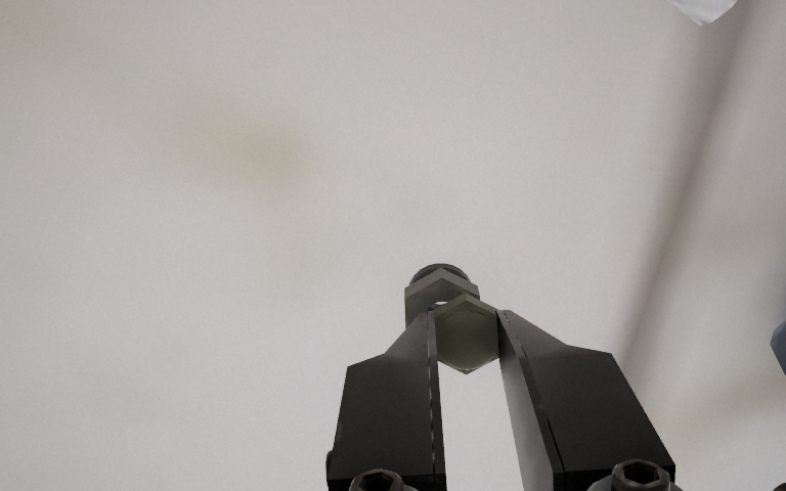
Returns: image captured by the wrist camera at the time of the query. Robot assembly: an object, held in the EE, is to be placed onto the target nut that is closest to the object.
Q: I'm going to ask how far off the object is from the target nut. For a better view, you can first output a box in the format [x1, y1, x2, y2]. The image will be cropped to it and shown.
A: [370, 220, 570, 420]
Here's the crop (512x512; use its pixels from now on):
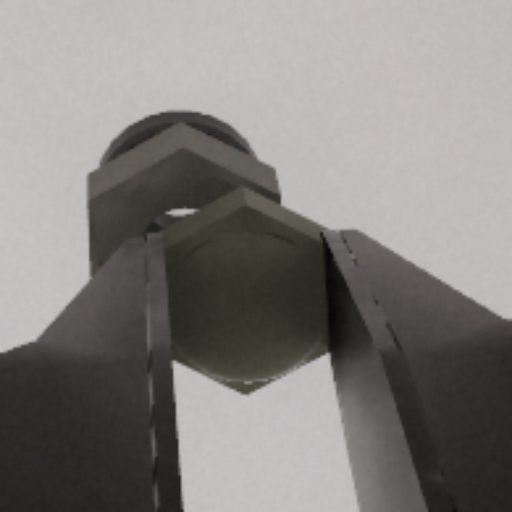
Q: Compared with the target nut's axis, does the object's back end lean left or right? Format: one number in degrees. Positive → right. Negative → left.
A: 0
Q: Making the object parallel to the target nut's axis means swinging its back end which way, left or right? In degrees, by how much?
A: 0°
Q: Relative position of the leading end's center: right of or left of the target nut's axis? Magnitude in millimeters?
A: right, 4 mm
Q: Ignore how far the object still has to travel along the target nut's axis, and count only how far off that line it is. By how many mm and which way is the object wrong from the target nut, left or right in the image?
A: 4 mm right
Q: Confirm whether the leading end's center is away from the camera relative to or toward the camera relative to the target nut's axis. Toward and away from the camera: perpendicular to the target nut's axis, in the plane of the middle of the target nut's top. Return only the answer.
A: away
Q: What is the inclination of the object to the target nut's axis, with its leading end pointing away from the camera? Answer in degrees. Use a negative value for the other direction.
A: 0
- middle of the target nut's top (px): (186, 253)
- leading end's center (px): (241, 276)
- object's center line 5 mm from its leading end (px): (247, 308)
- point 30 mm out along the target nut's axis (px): (211, 481)
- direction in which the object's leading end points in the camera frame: [0.02, -0.35, 0.94]
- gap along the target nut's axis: 2 mm
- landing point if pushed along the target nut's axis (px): (239, 264)
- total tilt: 0°
